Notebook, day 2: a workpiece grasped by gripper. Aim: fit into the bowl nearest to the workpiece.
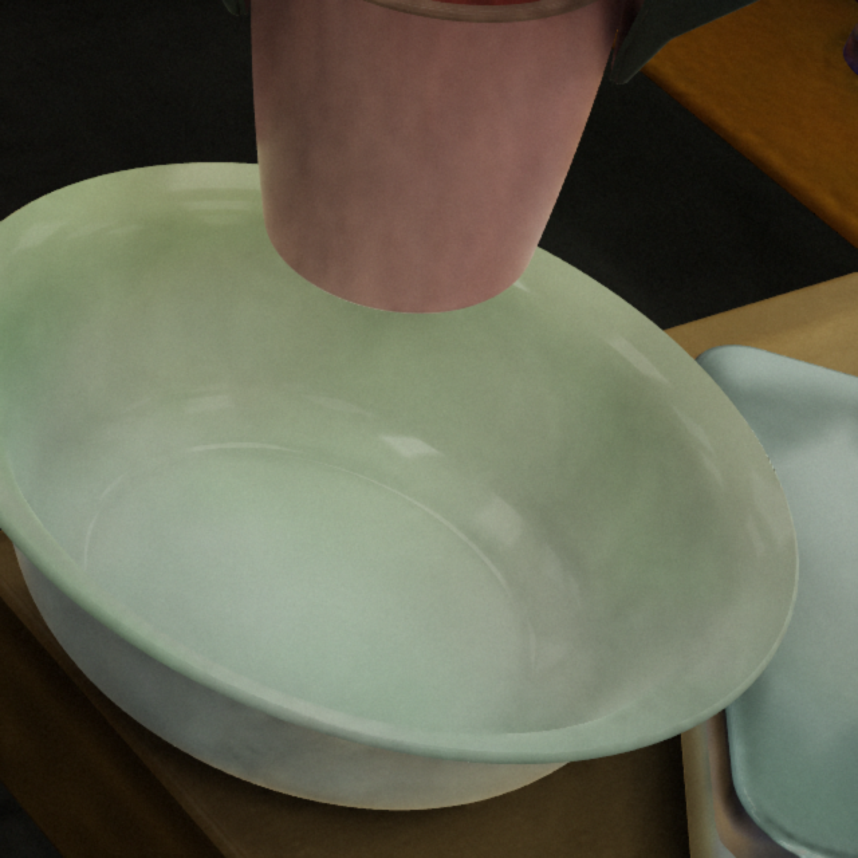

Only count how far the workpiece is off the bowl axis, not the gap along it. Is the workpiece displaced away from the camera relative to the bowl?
Yes
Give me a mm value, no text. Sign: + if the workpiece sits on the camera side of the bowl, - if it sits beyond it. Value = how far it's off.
-17.2
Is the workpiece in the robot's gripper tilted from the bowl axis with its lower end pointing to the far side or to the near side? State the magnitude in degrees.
Far side, 6°
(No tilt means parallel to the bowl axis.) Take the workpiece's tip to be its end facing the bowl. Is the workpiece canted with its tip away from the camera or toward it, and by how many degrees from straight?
Tip away from the camera, 6°
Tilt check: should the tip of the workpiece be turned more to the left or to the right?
left
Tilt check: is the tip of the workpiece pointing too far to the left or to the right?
right
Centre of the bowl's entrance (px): [381, 424]
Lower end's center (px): [398, 232]
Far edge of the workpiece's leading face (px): [426, 157]
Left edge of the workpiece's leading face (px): [268, 200]
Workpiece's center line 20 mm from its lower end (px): [412, 139]
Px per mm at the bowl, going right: 5.7
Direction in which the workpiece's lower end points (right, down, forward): [-0.13, 0.74, 0.66]
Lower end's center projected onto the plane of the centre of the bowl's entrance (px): [352, 354]
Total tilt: 11°
